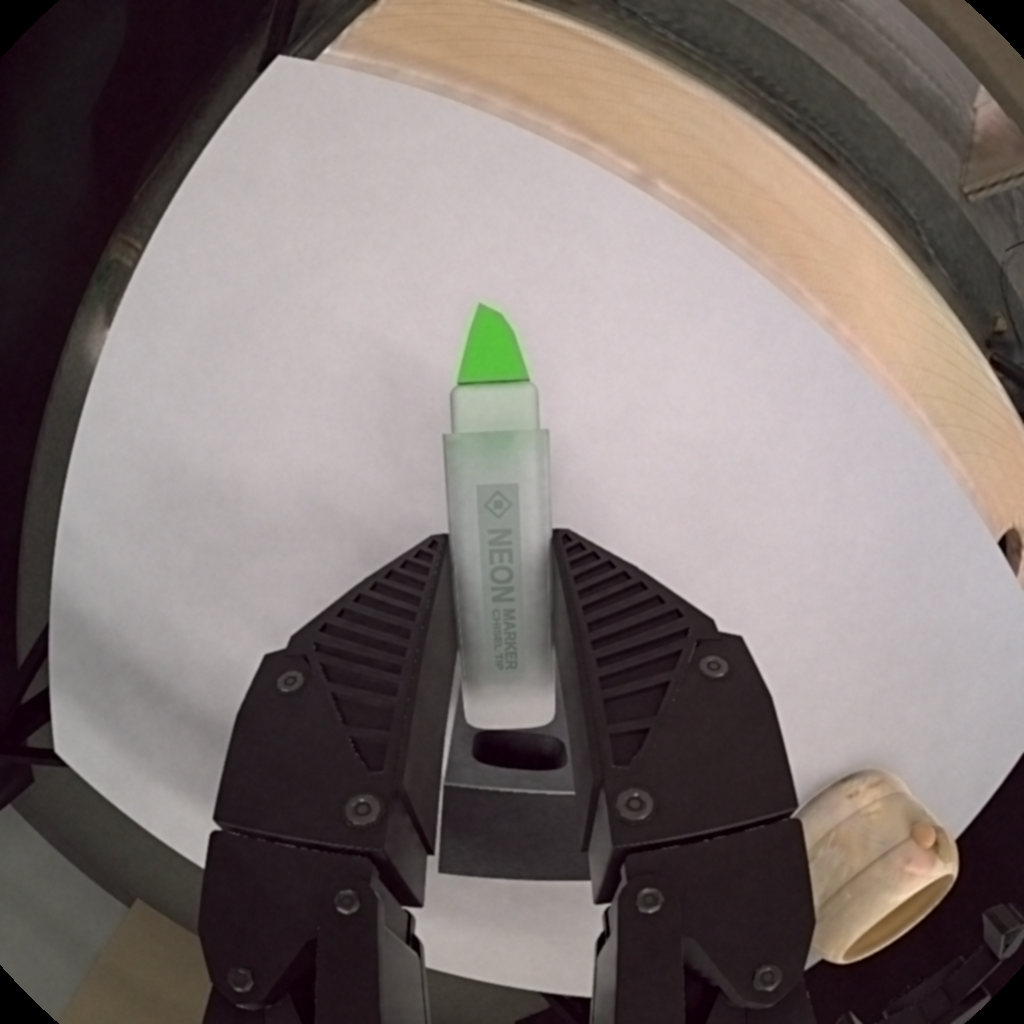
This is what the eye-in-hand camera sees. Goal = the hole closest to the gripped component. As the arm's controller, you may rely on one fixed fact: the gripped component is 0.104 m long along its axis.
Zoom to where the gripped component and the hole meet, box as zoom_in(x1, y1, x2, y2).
zoom_in(210, 280, 760, 830)
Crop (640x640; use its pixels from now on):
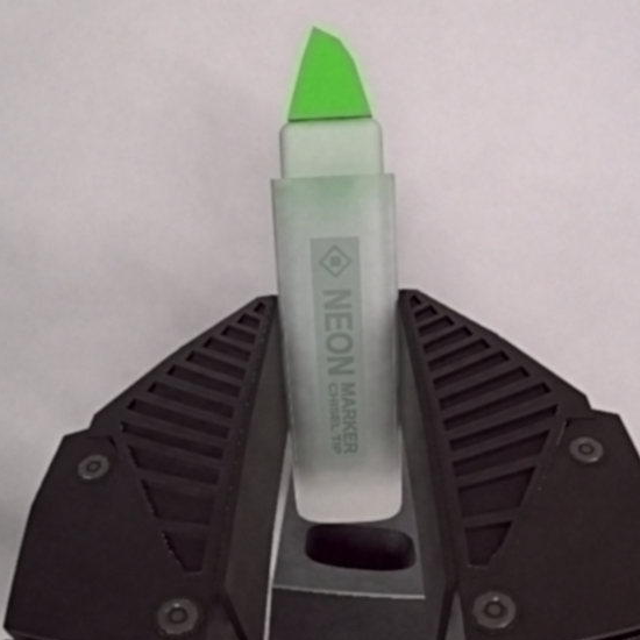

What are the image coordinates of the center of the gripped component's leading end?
(349, 508)

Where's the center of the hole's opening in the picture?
(360, 546)

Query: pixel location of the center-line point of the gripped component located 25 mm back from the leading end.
(344, 413)

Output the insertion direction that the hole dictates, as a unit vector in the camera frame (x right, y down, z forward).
[-0.12, 0.97, 0.19]

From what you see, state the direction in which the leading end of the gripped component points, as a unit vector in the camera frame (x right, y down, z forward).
[0.04, 0.98, 0.19]

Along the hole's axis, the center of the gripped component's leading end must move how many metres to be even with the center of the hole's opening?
0.007 m

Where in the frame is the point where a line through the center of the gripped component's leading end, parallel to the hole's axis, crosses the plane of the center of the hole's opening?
(345, 530)

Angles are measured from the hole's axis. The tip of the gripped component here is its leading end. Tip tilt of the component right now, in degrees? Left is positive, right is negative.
-9°

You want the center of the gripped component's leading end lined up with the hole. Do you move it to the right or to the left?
right

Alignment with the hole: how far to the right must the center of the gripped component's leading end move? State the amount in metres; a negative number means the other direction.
0.004

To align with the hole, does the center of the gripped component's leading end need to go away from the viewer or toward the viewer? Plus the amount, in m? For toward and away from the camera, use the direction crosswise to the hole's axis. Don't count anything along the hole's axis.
toward, 0.005 m

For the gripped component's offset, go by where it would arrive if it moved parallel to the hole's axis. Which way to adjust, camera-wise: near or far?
Near.
